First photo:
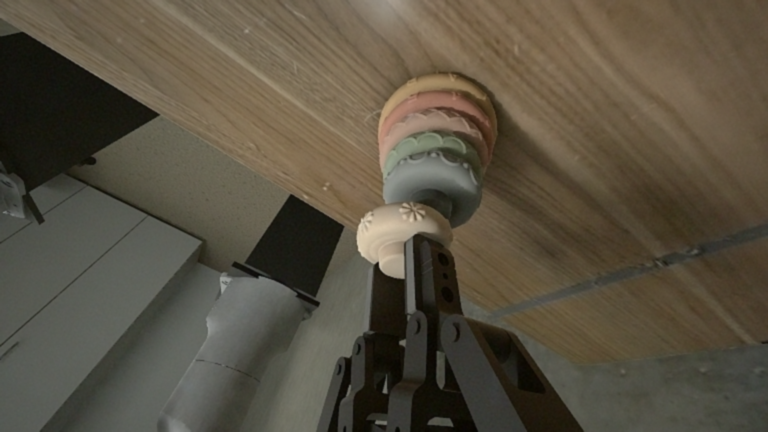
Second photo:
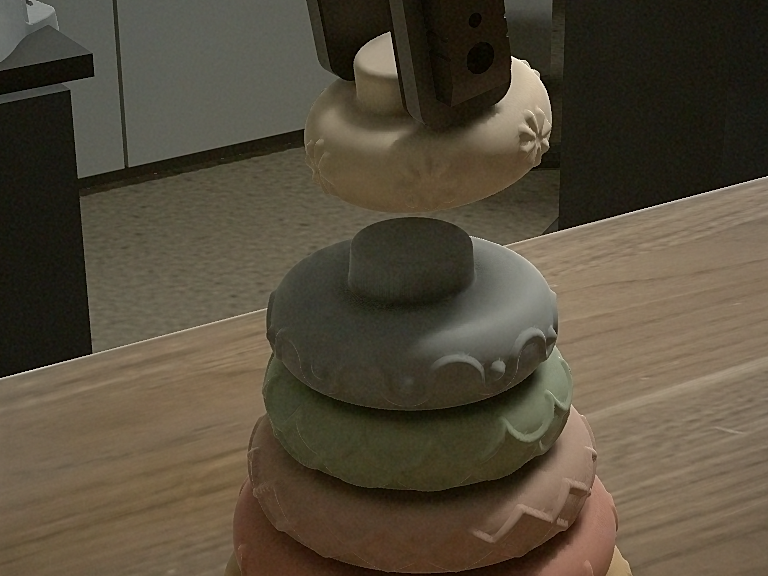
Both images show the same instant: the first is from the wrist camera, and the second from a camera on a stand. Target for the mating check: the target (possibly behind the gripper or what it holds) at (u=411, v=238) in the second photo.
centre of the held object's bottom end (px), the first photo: (403, 226)
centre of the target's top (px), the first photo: (428, 214)
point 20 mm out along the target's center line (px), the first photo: (425, 240)
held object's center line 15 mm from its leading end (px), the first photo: (403, 249)
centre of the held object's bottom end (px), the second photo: (433, 162)
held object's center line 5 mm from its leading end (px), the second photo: (430, 141)
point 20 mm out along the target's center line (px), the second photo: (411, 148)
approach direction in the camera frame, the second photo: [0.01, 0.90, 0.43]
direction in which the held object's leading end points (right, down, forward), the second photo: [0.16, 0.84, 0.52]
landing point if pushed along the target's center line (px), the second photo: (433, 215)
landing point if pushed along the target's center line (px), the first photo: (406, 212)
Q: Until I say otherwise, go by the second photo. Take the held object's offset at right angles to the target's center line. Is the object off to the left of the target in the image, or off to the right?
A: It's off to the right.
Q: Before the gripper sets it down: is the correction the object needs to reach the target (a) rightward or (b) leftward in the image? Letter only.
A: b
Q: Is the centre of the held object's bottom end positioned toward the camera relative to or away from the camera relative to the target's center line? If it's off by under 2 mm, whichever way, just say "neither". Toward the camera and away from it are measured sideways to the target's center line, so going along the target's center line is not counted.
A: away
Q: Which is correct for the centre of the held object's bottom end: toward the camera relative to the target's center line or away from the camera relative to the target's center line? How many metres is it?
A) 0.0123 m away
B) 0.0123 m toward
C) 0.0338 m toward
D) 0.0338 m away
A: A
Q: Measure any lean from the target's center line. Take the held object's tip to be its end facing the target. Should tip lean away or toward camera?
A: toward
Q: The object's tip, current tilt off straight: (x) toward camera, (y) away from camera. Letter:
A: y
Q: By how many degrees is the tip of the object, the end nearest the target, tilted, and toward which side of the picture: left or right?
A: 9° to the right
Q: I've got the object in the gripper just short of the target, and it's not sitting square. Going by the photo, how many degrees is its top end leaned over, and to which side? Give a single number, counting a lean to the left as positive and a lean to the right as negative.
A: 9°
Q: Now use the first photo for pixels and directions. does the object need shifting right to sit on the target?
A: yes
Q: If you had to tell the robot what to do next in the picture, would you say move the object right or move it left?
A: I'd say move it right.
